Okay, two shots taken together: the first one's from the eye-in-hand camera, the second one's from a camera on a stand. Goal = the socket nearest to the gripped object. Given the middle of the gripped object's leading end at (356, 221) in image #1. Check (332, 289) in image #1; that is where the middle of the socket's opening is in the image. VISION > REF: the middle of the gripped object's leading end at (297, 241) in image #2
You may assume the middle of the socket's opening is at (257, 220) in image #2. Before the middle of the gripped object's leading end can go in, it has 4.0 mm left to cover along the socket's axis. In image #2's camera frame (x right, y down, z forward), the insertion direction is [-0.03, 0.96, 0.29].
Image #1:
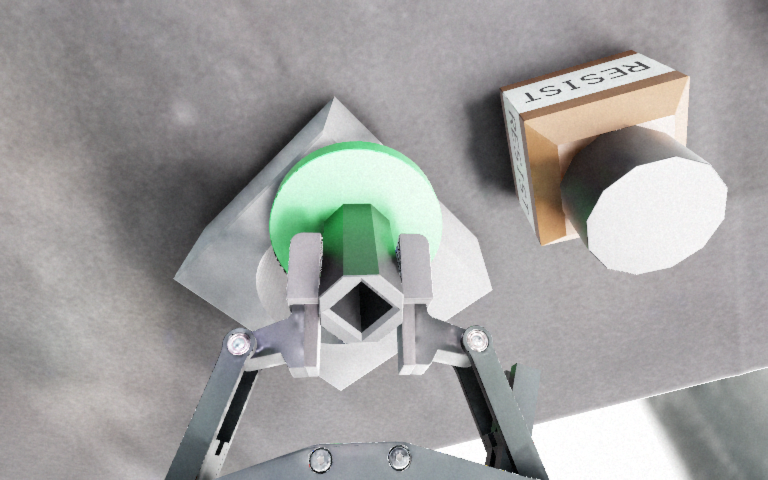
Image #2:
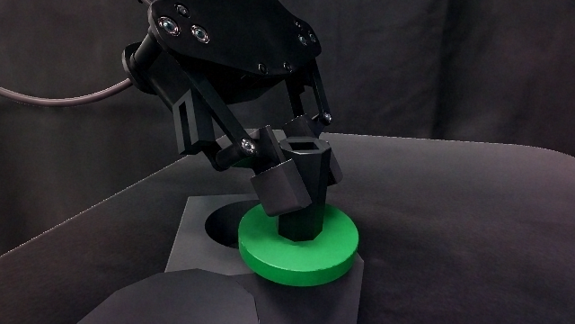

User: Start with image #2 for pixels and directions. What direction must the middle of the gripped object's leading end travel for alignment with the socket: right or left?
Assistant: Left

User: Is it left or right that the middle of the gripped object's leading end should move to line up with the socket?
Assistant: Left

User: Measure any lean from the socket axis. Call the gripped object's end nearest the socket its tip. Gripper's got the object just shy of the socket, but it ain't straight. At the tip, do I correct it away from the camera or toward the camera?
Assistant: Toward

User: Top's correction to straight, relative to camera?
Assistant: 6° away from the camera.

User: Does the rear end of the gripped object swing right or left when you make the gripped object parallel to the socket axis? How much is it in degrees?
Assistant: 1° left

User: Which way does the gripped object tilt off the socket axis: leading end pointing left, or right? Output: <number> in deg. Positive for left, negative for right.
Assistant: 1

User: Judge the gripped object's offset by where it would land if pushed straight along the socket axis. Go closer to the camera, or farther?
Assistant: Farther.
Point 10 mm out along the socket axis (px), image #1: (329, 307)
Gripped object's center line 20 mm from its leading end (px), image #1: (358, 252)
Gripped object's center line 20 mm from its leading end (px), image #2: (300, 204)
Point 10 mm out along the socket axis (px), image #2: (257, 204)
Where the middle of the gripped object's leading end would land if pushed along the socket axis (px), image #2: (297, 248)
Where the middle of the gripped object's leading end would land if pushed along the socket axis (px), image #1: (357, 215)

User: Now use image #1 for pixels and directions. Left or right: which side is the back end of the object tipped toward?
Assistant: Right

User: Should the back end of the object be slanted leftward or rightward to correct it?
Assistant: It should be slanted leftward.

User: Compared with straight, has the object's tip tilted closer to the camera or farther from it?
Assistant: Farther from the camera.

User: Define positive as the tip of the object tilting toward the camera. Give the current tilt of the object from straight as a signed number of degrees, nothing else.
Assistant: -5
